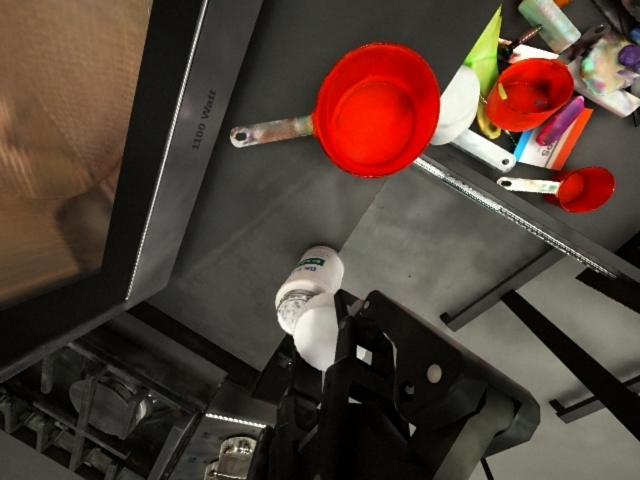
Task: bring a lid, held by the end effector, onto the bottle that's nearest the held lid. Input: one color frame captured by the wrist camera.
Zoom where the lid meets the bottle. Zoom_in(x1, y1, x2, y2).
zoom_in(180, 210, 410, 440)
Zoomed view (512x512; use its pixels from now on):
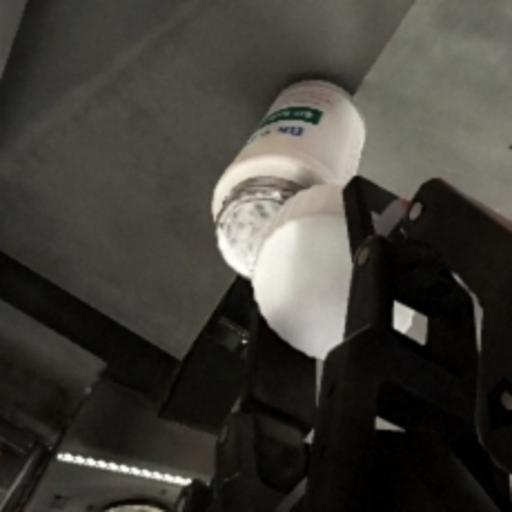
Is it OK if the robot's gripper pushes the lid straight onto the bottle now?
Not yet. Tilt the lid's rear end 7 deg away from the camera, pivoting on its leading end. Move the lid 25 mm left and 10 mm away from the camera. Then guide it straight on.
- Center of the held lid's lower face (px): (340, 255)
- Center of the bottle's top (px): (267, 240)
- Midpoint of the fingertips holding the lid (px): (328, 250)
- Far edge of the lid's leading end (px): (317, 318)
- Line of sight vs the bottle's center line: 40 deg
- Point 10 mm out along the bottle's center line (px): (259, 258)
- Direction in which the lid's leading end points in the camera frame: [0.19, -0.18, 0.97]
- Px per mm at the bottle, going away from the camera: 2.3
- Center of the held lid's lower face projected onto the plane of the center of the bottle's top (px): (343, 243)
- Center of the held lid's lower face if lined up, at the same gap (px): (262, 252)
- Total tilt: 7 deg
